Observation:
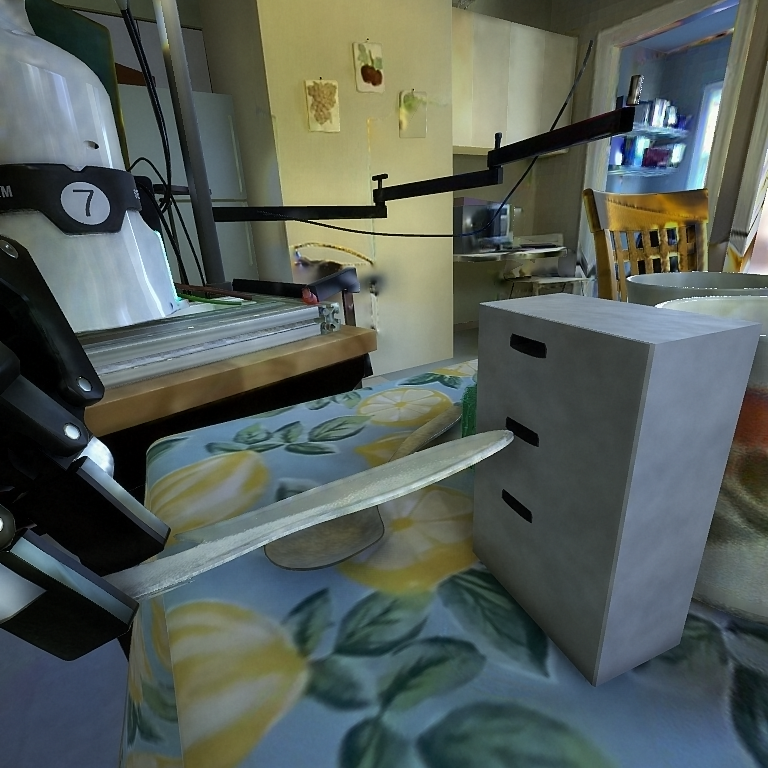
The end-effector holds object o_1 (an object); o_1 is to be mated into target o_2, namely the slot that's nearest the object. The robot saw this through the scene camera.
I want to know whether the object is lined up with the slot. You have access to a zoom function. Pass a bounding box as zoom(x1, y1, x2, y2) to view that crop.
zoom(360, 300, 590, 530)
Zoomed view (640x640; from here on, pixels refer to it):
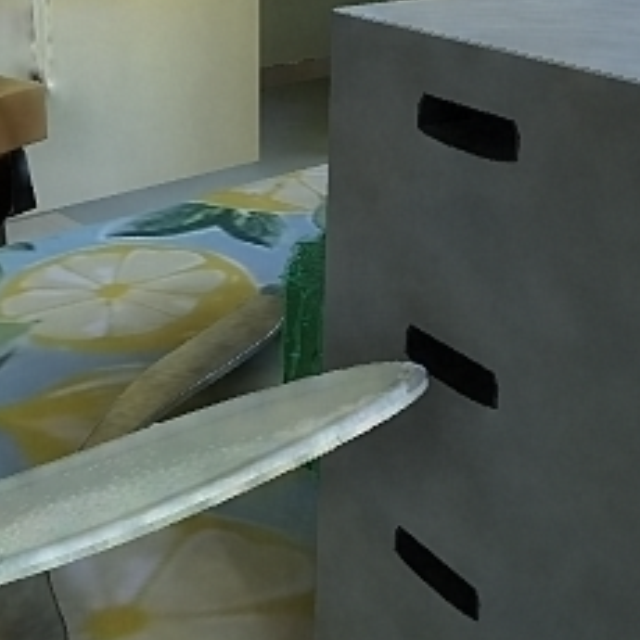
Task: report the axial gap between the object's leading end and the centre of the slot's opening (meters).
0.0044 m
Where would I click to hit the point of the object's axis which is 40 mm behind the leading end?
(95, 498)
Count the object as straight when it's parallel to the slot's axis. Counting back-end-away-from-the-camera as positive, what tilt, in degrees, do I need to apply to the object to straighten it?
-18 degrees
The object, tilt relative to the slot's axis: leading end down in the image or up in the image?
Up
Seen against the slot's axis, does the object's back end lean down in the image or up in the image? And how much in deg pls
Down, 7°
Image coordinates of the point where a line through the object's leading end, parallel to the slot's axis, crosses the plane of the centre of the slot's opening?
(456, 362)
